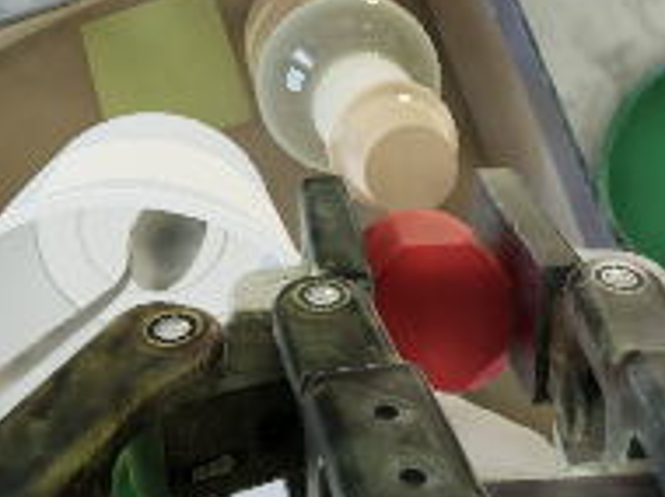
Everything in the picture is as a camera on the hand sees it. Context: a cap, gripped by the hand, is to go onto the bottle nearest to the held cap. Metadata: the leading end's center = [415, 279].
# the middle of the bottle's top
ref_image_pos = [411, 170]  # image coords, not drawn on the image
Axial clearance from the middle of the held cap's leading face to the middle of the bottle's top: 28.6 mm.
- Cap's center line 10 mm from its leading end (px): [428, 305]
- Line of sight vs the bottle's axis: 19.3°
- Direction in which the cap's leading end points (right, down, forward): [-0.06, -0.23, 0.97]
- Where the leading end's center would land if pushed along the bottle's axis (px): [384, 222]
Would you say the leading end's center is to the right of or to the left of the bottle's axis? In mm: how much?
4.7 mm left
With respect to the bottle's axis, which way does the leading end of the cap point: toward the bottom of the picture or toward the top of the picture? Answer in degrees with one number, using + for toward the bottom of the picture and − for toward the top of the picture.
-0.8
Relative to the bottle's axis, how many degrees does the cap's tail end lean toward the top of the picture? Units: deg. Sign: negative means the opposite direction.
-0.8
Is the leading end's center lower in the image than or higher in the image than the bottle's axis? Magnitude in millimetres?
10.0 mm lower
